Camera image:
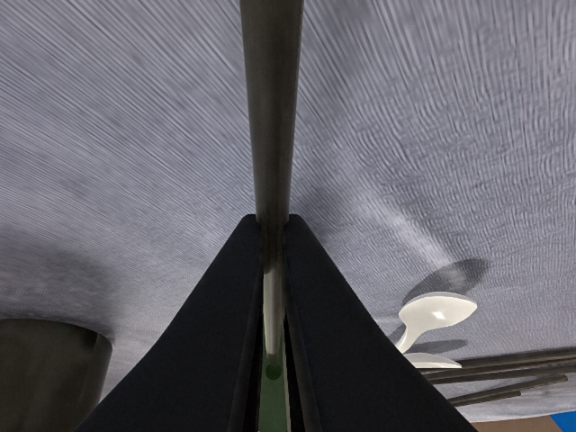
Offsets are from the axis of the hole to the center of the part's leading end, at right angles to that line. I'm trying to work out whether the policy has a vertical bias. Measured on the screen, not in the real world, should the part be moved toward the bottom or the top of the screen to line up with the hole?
Bottom
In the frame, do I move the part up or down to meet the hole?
down
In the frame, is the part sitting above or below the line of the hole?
Above
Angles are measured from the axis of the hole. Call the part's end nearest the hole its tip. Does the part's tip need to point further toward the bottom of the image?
Yes
